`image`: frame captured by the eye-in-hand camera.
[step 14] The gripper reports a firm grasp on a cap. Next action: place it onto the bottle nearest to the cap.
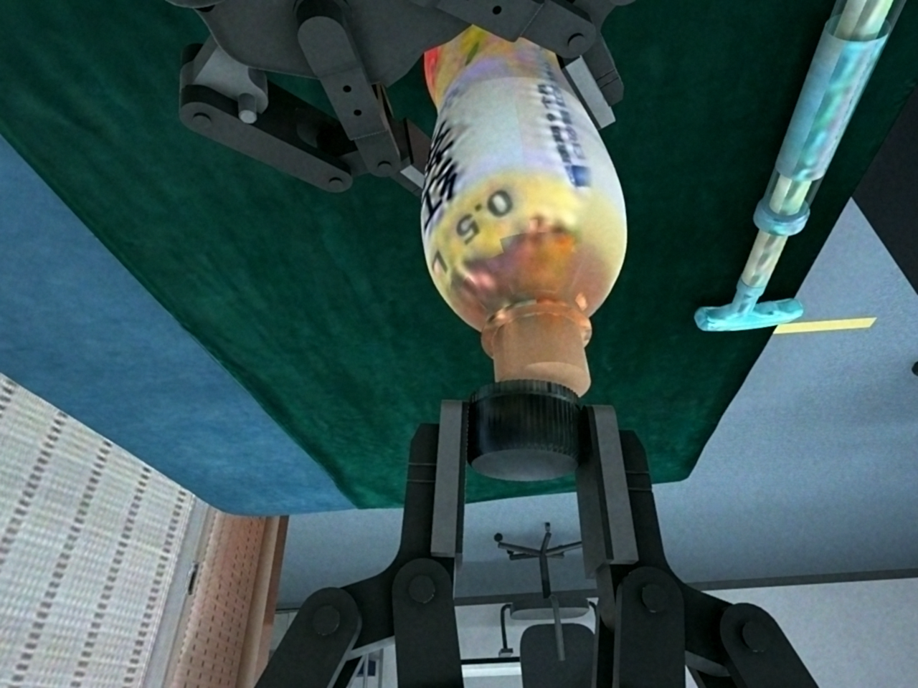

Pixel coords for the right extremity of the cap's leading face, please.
(580, 401)
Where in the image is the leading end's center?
(522, 403)
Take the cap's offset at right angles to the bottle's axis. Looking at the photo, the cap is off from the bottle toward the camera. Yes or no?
No
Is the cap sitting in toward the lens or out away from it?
out
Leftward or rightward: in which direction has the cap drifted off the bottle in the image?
Leftward
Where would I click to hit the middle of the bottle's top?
(543, 387)
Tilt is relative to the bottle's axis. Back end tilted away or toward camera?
away
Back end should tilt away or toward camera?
toward
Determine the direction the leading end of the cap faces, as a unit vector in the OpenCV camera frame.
[0.04, -0.87, 0.50]
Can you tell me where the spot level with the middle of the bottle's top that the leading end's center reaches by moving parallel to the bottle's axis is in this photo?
(521, 395)
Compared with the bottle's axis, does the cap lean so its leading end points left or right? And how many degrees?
4.5 deg right
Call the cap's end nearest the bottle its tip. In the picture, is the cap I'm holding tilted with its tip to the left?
No
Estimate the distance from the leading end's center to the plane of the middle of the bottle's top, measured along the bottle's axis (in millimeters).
2.6
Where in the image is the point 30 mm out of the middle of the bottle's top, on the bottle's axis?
(558, 499)
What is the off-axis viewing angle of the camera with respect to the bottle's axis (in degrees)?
60.5
